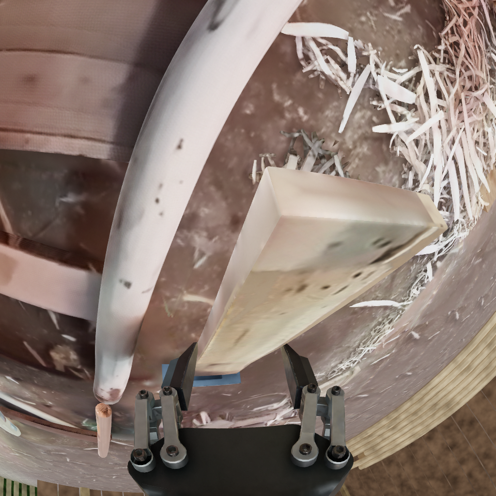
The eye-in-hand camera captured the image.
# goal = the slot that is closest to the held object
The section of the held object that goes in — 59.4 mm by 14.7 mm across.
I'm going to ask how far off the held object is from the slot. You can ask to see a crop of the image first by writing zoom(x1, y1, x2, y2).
zoom(150, 300, 270, 420)
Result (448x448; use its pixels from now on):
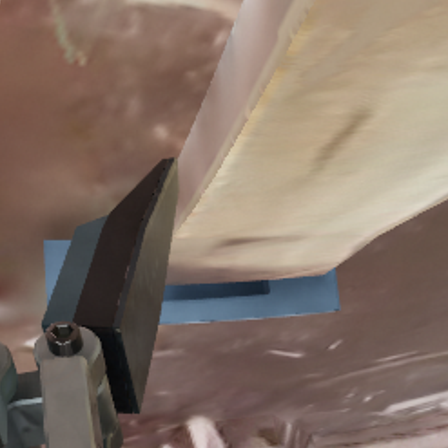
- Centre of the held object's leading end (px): [238, 262]
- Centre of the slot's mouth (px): [181, 277]
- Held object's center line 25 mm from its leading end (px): [249, 253]
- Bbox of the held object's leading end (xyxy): [151, 236, 324, 286]
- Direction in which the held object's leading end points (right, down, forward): [-0.25, 0.55, 0.80]
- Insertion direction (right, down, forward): [-0.24, 0.53, 0.82]
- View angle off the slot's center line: 5.5 deg

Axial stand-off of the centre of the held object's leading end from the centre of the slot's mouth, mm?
Can't tell exactly when looking along the axis: about 6 to 42 mm. A look from the side would settle it.
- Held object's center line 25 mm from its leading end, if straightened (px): [248, 255]
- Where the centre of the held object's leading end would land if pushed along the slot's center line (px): [234, 265]

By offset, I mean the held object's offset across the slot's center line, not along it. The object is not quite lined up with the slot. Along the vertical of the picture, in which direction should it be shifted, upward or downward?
Downward

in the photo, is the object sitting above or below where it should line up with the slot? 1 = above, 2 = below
1

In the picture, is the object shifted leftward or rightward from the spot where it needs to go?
It's shifted rightward.

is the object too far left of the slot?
no

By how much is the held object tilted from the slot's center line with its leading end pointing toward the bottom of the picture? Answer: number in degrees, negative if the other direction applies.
1.5

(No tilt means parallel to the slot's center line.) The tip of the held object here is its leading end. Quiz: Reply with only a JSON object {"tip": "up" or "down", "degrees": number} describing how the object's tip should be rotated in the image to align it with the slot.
{"tip": "up", "degrees": 1.5}

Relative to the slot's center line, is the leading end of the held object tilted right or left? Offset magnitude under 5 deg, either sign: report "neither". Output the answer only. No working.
neither

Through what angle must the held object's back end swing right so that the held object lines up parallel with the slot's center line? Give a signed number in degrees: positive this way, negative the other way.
-0.6
